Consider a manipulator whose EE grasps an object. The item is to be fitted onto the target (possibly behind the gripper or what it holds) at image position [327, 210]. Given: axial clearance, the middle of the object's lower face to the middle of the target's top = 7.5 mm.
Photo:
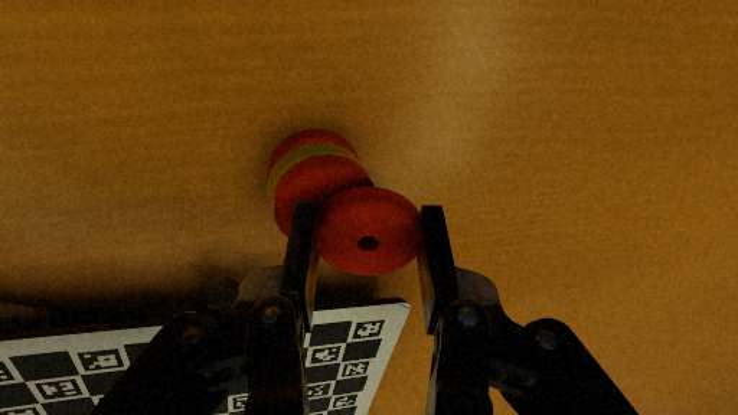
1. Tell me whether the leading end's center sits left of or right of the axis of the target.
Right
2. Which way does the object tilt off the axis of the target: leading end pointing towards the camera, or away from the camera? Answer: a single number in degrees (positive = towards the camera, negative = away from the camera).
2
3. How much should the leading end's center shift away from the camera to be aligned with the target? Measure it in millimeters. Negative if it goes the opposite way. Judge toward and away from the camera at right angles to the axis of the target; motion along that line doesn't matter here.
-6.0
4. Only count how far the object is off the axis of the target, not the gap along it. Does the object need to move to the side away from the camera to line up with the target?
No
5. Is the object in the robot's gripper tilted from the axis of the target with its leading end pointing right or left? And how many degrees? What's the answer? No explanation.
Right, 16 degrees
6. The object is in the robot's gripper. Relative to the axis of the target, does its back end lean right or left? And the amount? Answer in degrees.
Left, 16 degrees
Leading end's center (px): (368, 224)
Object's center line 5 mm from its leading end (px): (368, 234)
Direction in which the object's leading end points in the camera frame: [0.00, -0.69, 0.72]
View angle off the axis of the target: 39 degrees
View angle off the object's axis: 46 degrees
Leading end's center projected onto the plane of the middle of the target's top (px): (363, 211)
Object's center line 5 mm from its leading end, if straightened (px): (372, 233)
